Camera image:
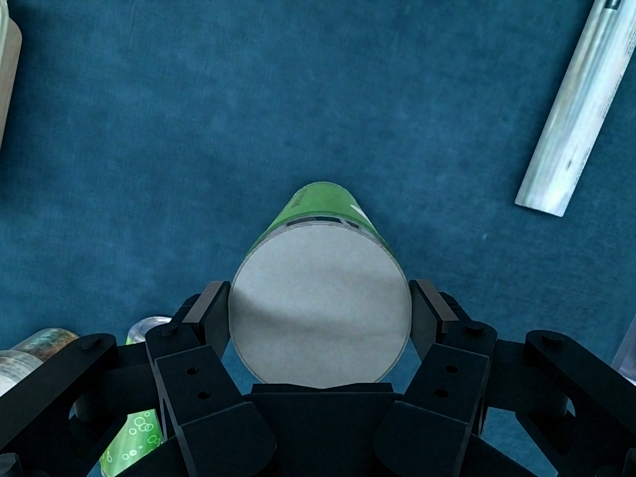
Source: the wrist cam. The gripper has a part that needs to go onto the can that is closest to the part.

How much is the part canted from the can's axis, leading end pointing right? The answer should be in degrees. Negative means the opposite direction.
-1

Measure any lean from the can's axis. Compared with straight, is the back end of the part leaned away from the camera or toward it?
Toward the camera

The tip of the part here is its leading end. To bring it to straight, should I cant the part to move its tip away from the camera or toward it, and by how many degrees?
Tip toward the camera, 5°

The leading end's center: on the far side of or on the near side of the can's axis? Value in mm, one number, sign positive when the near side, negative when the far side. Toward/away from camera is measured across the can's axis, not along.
-4
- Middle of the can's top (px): (320, 296)
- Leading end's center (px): (319, 309)
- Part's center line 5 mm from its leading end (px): (319, 313)
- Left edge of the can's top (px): (236, 292)
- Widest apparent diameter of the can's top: 169 px
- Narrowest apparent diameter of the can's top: 159 px
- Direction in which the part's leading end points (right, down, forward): [0.00, -0.12, 0.99]
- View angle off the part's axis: 17°
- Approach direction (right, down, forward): [0.02, -0.20, 0.98]
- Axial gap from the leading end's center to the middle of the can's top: 5 mm
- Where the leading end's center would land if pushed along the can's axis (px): (319, 304)
